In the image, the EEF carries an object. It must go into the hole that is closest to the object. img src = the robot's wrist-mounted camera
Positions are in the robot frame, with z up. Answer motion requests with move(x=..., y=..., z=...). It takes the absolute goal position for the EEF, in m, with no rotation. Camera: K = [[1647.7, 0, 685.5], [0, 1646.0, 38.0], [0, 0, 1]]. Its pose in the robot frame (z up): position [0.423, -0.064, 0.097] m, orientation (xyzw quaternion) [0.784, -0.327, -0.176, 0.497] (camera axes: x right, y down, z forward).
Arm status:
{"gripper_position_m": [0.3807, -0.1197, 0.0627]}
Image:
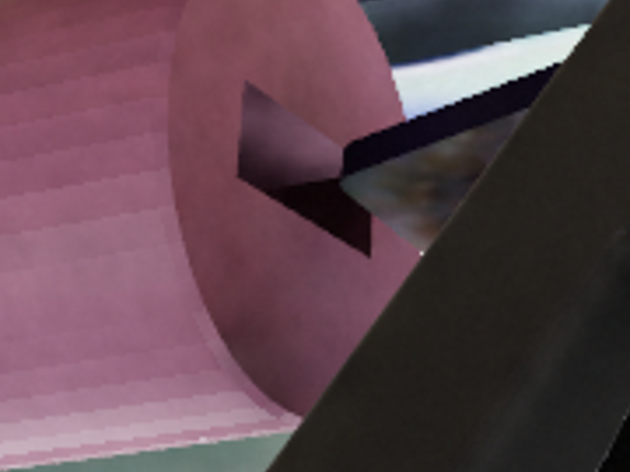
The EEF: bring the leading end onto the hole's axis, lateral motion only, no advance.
move(x=0.3821, y=-0.1167, z=0.0611)
